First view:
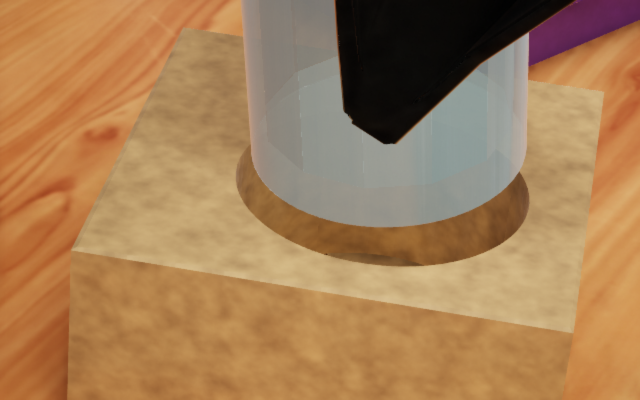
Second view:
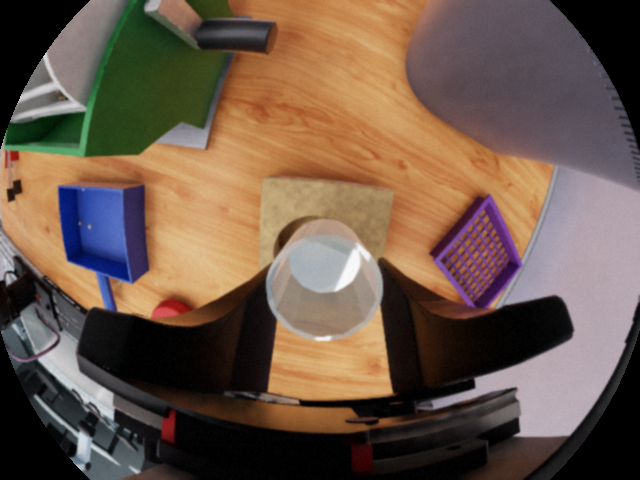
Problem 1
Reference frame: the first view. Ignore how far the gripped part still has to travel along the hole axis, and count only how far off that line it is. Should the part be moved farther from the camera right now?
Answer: No
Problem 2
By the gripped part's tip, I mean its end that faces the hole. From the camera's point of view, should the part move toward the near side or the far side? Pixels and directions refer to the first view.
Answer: Toward the near side.
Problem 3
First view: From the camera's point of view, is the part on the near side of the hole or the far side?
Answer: The far side.
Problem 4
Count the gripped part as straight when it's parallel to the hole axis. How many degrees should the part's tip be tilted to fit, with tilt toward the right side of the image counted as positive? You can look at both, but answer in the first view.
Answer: -6.4°
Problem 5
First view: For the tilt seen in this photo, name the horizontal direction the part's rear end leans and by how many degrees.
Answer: Left, 6.4°
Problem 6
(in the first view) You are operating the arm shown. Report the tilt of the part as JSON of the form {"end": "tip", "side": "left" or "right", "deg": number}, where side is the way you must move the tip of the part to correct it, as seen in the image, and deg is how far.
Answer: {"end": "tip", "side": "left", "deg": 6.4}
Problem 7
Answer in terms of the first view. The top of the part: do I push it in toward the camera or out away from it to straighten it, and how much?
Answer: Out away from the camera, 5.2 degrees
